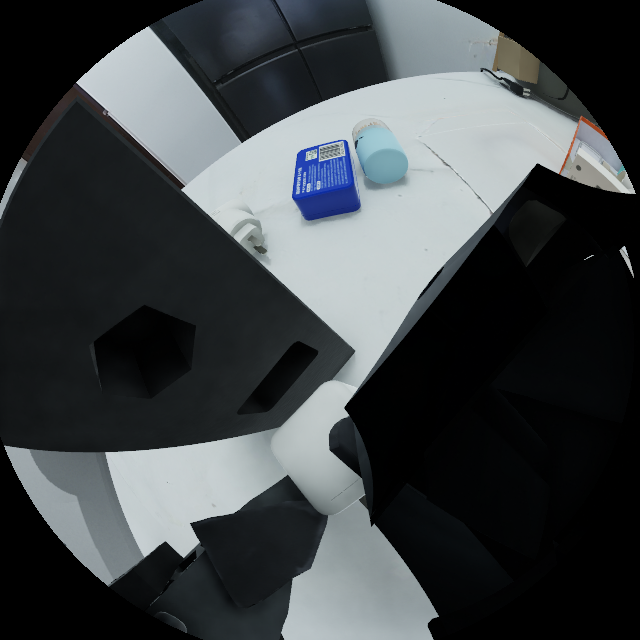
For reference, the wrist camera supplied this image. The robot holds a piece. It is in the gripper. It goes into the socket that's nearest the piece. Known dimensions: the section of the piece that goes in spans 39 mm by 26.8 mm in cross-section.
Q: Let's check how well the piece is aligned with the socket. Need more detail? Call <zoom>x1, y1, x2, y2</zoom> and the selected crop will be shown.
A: <zoom>210, 320, 370, 480</zoom>
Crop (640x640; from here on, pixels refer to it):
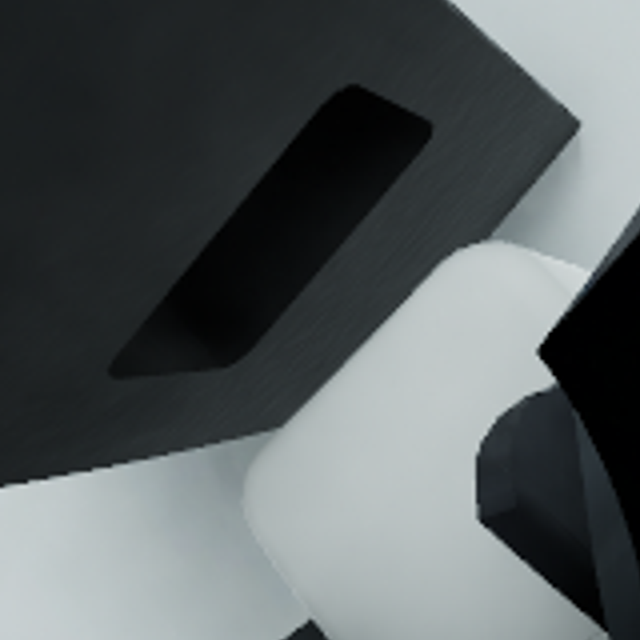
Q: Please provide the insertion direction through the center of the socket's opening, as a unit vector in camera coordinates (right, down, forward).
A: [-0.70, -0.57, 0.43]
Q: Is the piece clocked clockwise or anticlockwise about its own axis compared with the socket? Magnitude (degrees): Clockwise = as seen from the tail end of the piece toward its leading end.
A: 1.2 degrees anticlockwise
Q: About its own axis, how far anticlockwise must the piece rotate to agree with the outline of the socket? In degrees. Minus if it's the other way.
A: -1.2
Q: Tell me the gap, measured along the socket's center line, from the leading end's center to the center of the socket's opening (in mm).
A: 18.5
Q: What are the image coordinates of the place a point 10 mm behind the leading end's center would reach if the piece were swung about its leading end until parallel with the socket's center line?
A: (474, 432)
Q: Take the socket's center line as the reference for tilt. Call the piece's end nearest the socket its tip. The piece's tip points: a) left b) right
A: b
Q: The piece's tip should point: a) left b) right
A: a
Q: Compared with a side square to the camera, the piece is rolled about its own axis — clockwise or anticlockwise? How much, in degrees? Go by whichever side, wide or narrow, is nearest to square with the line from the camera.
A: 20.6 degrees anticlockwise
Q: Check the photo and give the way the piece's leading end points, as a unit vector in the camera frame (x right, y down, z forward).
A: [-0.60, -0.55, 0.58]
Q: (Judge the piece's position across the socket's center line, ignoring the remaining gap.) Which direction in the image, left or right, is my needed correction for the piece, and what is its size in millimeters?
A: Left, 0.7 mm
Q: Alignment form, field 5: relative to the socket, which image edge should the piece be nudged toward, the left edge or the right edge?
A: Left edge
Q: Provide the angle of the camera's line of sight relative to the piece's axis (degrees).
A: 69.6
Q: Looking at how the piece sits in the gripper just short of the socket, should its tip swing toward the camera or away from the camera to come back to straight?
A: Its tip should swing 8.8° toward the camera.
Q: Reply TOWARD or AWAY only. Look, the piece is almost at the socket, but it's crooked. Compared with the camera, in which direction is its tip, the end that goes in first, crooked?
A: AWAY
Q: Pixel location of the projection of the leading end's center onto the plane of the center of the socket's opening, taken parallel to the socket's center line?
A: (286, 245)
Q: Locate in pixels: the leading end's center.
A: (404, 365)
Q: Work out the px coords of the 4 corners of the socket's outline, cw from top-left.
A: (344, 77), (441, 127), (236, 367), (95, 380)
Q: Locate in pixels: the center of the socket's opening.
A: (280, 247)
